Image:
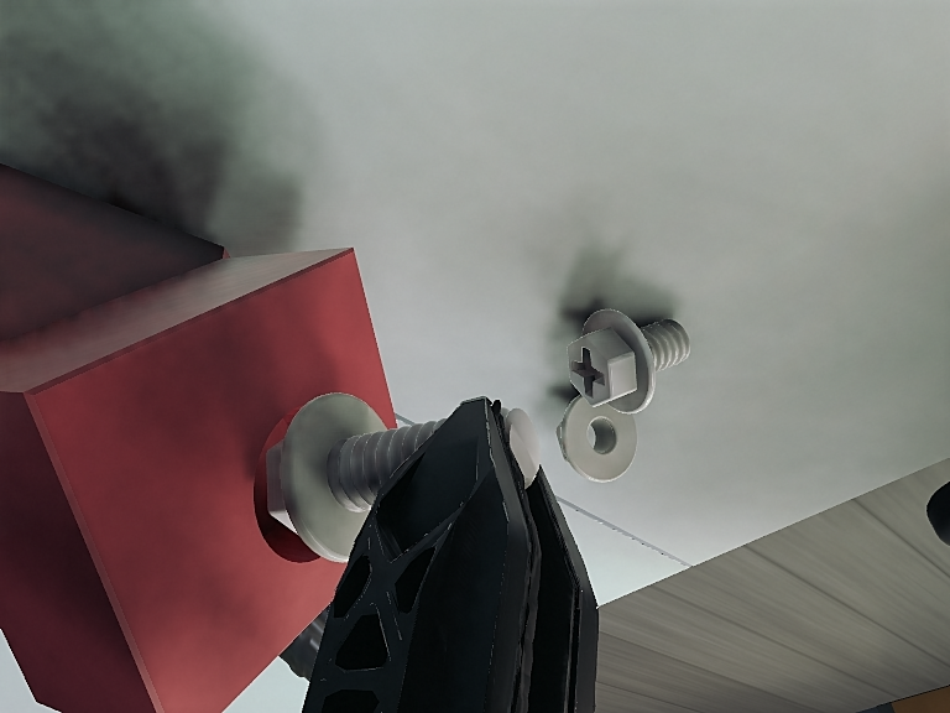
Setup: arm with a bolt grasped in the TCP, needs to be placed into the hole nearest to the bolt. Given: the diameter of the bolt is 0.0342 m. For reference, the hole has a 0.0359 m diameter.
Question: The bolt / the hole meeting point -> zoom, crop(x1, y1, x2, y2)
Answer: crop(50, 143, 620, 713)
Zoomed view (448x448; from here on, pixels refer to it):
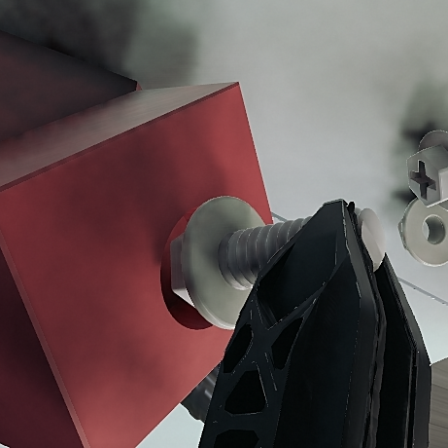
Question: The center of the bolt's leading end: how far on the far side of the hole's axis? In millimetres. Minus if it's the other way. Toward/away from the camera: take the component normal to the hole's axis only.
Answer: -10.0
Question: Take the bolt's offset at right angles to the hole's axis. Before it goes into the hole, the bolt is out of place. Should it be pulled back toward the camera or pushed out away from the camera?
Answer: Pushed out
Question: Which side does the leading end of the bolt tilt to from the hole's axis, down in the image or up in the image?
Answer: down
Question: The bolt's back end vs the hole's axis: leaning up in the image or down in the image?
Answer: up
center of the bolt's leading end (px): (198, 267)
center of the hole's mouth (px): (207, 266)
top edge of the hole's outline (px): (216, 204)
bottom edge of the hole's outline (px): (197, 329)
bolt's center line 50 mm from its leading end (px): (358, 240)
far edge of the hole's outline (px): (245, 270)
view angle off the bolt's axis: 46°
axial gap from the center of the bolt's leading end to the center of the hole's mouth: 5.7 mm
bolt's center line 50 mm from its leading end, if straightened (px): (362, 286)
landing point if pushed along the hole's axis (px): (182, 265)
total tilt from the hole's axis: 12°
